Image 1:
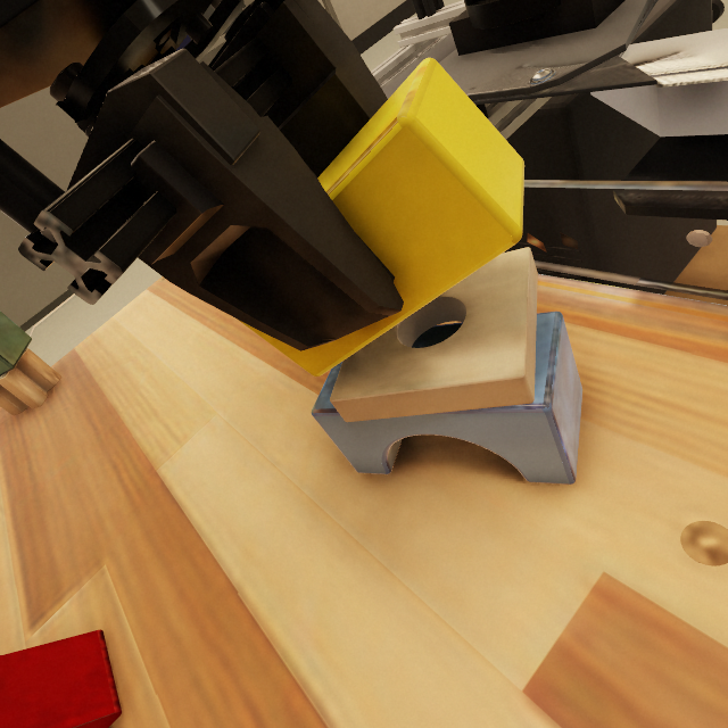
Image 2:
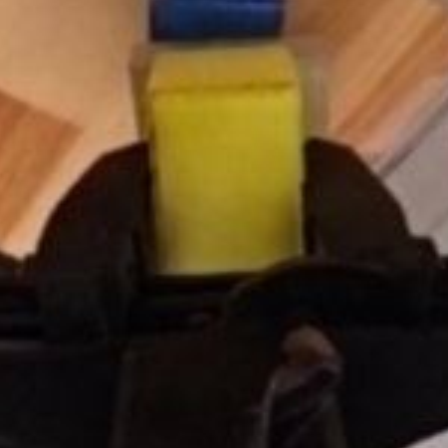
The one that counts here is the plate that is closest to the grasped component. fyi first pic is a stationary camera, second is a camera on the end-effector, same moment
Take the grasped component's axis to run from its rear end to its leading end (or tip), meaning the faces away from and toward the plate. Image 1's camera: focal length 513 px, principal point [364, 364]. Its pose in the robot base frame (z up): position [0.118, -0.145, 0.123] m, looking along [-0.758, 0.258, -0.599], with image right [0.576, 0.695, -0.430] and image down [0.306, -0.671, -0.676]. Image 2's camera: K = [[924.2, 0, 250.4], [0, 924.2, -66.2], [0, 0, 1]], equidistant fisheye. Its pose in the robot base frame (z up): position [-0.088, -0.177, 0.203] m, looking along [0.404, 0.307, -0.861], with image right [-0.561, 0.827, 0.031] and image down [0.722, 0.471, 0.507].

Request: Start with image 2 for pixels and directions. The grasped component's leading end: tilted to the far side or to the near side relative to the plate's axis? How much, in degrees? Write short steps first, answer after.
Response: Leading end at [231, 181]
20 mm back along its center line: [231, 220]
If it were straight, that would be at [232, 251]
The difference has a component of 25.5 px to the near side
At about 3.25 px/mm, that's 25.5 / 3.25 = 7.8 mm
Its rear end leans asin(7.8 / 20) = 23° that way, so its leading end points to the far side
Answer: far side, 23°

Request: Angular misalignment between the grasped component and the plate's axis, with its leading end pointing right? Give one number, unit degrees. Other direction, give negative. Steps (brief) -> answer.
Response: Leading end at [231, 181]
20 mm back along its center line: [231, 220]
If it were straight, that would be at [232, 251]
The difference has a component of 0.7 px left
At about 5.06 px/mm, that's 0.7 / 5.06 = 0.1 mm
Its rear end leans asin(0.1 / 20) = 0° that way
Answer: 0

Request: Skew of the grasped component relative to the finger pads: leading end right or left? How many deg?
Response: 0°

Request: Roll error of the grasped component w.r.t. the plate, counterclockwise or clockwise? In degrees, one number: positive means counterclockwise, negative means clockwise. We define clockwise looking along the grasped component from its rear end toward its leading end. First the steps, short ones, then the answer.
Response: Across its leading end, its midline runs from [166, 184] to [296, 177]
Matched to the plate, that would run from [166, 183] to [296, 178]
So it's rolled about 1° counterclockwise
Answer: 1
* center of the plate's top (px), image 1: [431, 320]
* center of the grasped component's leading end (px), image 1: [412, 282]
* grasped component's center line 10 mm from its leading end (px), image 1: [380, 253]
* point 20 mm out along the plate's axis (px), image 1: [399, 253]
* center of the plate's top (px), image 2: [233, 141]
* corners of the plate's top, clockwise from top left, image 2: [126, 66], [332, 58], [327, 204], [147, 211]
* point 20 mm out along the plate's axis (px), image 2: [235, 205]
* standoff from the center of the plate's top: 12.5 mm
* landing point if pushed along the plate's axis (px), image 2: [230, 142]
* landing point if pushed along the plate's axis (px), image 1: [432, 322]
